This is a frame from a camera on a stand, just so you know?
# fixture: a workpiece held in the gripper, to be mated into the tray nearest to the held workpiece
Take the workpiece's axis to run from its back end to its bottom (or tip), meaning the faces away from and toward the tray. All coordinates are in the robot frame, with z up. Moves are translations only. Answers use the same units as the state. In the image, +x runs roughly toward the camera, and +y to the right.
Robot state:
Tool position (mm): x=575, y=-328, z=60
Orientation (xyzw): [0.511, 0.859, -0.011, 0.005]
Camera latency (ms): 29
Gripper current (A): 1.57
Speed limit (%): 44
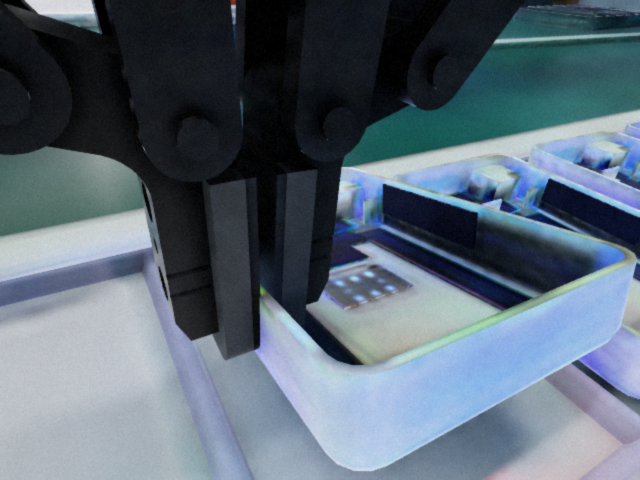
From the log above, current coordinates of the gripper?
x=575, y=-328, z=60

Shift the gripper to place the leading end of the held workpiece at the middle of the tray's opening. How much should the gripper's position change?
x=4, y=1, z=-11

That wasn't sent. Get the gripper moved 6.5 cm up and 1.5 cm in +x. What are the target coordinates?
x=590, y=-328, z=125
